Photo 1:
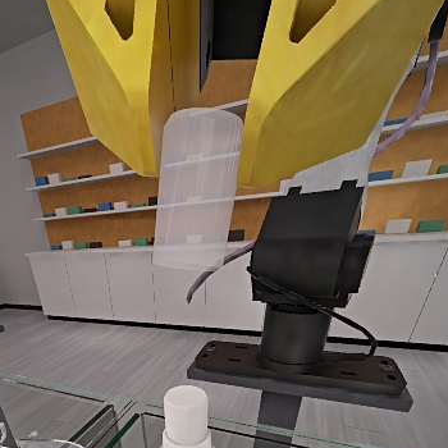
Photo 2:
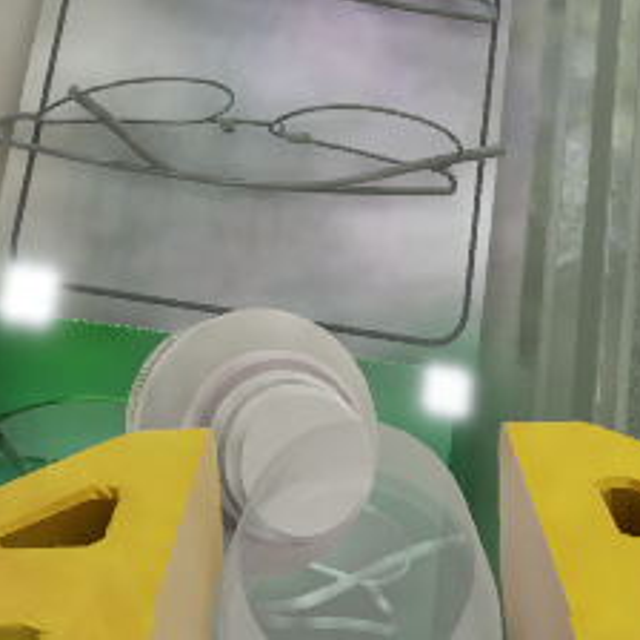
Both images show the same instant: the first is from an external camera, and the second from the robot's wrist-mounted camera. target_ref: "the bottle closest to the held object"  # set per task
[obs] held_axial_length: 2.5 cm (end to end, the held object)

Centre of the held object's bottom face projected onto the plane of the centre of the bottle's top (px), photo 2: (305, 509)
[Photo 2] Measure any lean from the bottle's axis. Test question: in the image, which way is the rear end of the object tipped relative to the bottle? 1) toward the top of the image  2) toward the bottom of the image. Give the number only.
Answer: 2
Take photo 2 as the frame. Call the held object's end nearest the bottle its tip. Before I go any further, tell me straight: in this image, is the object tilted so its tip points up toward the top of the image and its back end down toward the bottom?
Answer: Yes
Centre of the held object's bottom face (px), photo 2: (356, 550)
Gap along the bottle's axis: 33 mm
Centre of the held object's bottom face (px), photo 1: (187, 266)
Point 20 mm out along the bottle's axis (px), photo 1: (185, 326)
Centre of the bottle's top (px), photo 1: (185, 395)
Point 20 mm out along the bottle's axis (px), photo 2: (331, 478)
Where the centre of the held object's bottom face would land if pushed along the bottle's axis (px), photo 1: (187, 388)
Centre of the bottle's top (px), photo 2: (303, 463)
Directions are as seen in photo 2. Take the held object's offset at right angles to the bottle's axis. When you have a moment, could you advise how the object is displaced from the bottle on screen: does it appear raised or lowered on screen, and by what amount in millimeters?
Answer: Lowered, 4 mm
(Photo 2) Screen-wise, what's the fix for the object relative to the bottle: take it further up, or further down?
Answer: Take it further up on the screen.
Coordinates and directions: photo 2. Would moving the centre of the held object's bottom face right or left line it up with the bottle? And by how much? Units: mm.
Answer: 0 mm
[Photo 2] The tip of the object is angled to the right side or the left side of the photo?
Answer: It is angled to the right side.
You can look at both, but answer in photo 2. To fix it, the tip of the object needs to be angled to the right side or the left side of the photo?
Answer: It needs to be angled to the left side.
